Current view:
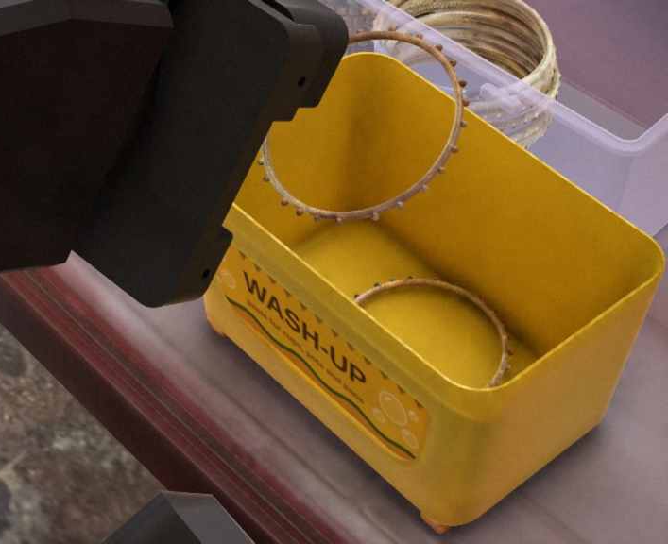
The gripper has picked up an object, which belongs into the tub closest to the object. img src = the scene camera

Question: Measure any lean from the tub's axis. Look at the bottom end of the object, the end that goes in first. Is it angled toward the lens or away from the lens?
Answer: away
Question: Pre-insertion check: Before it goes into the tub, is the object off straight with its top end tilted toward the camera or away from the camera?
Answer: Its top end is tilted 20° toward the camera.
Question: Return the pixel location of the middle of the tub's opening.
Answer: [418, 205]
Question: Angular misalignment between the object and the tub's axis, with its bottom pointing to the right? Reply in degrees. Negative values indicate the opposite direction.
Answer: +22
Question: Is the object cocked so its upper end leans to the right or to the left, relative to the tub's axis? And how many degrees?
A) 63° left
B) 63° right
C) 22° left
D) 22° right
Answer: C
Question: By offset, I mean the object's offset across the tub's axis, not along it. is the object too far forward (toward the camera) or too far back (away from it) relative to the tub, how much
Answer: too far forward, 18.0 mm
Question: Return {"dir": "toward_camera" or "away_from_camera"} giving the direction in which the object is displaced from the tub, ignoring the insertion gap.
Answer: {"dir": "toward_camera"}
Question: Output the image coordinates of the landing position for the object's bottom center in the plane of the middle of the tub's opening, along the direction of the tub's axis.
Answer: [353, 243]
